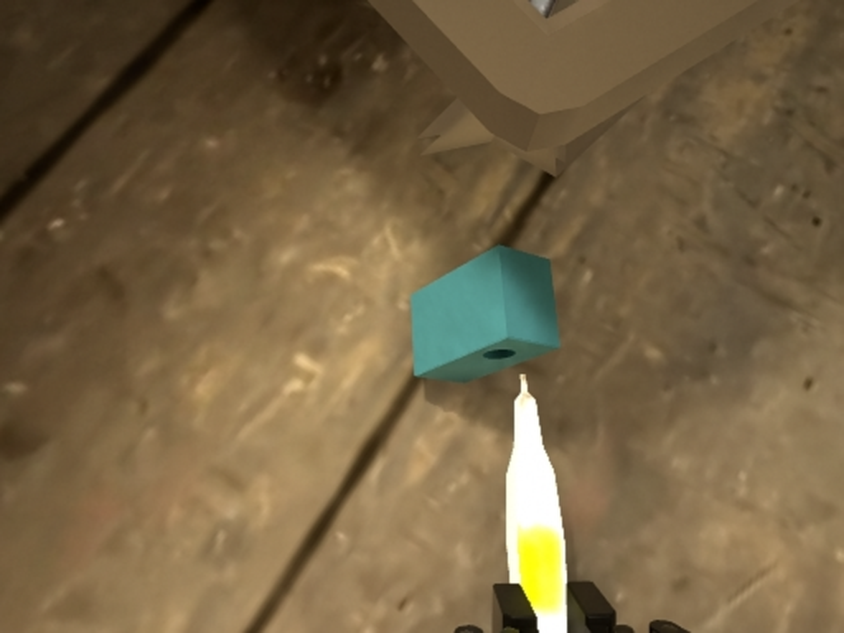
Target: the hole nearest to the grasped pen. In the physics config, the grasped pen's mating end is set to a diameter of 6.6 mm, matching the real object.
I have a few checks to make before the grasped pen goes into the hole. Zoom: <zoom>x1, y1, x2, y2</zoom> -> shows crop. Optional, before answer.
<zoom>420, 320, 590, 490</zoom>
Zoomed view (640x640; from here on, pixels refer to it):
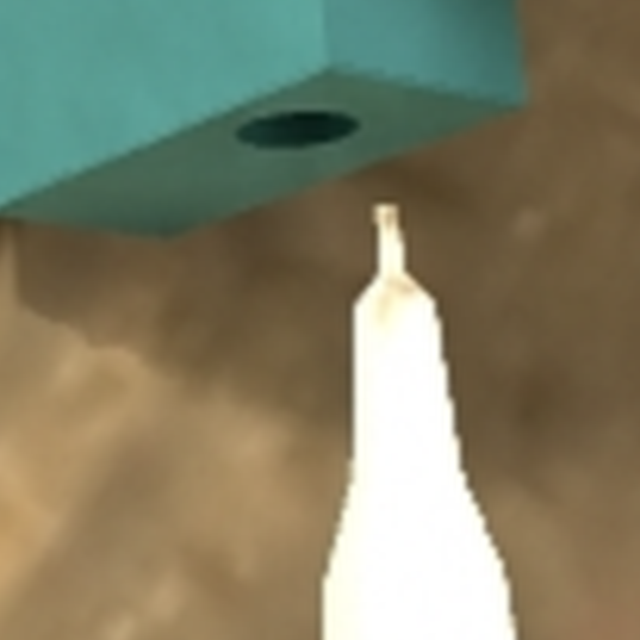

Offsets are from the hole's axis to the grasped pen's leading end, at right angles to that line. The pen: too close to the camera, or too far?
Too far

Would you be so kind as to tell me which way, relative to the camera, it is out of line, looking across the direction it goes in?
Away from the camera

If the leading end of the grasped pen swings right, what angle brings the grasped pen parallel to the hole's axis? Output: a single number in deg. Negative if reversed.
-1
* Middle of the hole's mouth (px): (296, 130)
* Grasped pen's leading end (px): (386, 207)
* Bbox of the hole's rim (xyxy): [234, 111, 359, 148]
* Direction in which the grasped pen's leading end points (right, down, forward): [-0.03, -0.94, 0.33]
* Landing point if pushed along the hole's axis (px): (380, 138)
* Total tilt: 1°
